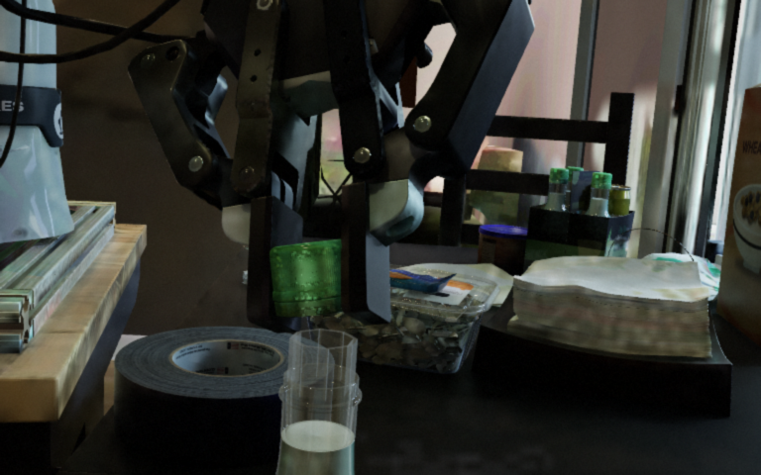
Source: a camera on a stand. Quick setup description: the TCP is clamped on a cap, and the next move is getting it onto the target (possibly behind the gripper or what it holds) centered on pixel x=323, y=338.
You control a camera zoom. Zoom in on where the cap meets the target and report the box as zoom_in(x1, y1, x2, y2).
zoom_in(180, 190, 380, 390)
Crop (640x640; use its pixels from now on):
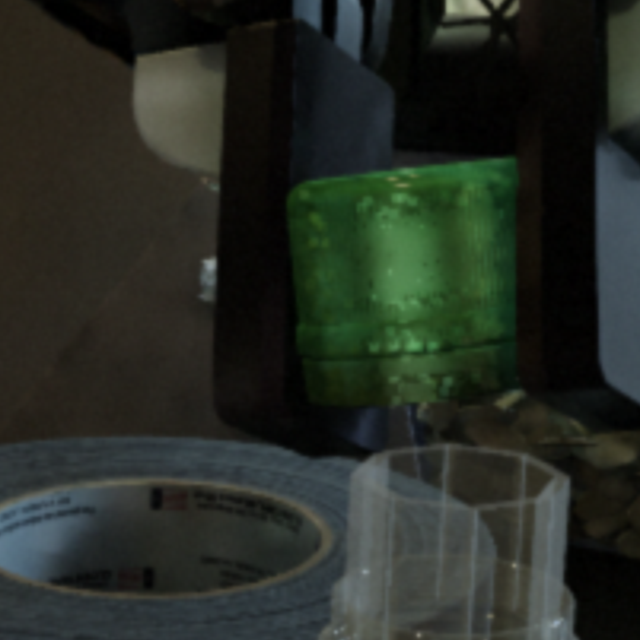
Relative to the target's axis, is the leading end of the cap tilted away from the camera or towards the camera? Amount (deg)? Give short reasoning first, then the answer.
If it were straight, the cap would be seen about 75° from end-on
It's seen about 84° from end-on
Its tail end leans 84 - 75 = 9° away from the camera, so its leading end points towards the camera
Answer: Towards, 9°
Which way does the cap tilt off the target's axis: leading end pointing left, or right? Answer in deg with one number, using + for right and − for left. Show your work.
Leading end at [447, 385]
10 mm back along its center line: [434, 276]
If it were straight, that would be at [453, 278]
The difference has a component of 19.4 px left
At about 11.13 px/mm, that's 19.4 / 11.13 = 1.7 mm
Its tail end leans asin(1.7 / 10) = 10° that way, so its leading end points right
Answer: 10
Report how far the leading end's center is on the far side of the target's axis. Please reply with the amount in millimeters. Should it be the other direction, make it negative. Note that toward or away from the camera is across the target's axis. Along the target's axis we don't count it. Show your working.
Leading end at [447, 385], target at [460, 475]
Gap along the axis ≈ 11.3 mm
Pushed straight on, it lands at [440, 504]
Its miss has a component of 30.3 px towards the camera
Scale that way ≈ 3.32 px/mm
Offset = 30.3 / 3.32 = 9.1 mm
Answer: -9.1
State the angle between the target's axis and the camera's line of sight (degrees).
72°
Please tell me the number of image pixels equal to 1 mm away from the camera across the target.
3.2
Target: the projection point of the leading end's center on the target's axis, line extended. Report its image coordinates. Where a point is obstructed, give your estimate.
[467, 360]
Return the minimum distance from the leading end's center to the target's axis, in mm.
9.3 mm
